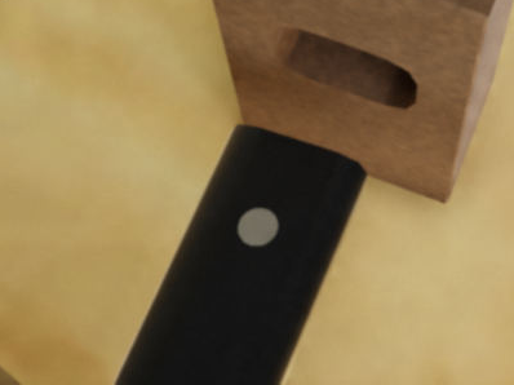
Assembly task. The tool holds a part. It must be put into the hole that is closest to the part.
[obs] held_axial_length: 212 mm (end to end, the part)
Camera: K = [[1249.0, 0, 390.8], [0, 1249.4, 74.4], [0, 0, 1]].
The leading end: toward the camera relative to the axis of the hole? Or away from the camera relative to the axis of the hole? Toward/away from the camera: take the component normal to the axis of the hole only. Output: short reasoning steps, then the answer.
Leading end at (300, 155), hole at (344, 68)
Gap along the axis ≈ 15.5 mm
Pushed straight in, it lands at (331, 83)
Its miss has a component of 18.3 px away from the camera
Scale that way ≈ 1.89 px/mm
Offset = 18.3 / 1.89 = 9.7 mm
Answer: Away
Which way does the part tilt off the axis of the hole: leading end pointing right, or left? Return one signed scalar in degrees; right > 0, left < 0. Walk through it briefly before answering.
Leading end at (300, 155)
30 mm back along its center line: (236, 305)
If it were straight, that would be at (236, 306)
The difference has a component of 0.3 px left
At about 5.67 px/mm, that's 0.3 / 5.67 = 0.1 mm
Its tail end leans asin(0.1 / 30) = 0° that way
Answer: 0
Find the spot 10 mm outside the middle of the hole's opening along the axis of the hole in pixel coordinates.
(324, 116)
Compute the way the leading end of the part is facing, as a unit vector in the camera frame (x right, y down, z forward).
[0.35, -0.86, 0.38]
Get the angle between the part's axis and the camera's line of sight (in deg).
73
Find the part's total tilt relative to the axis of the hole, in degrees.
1
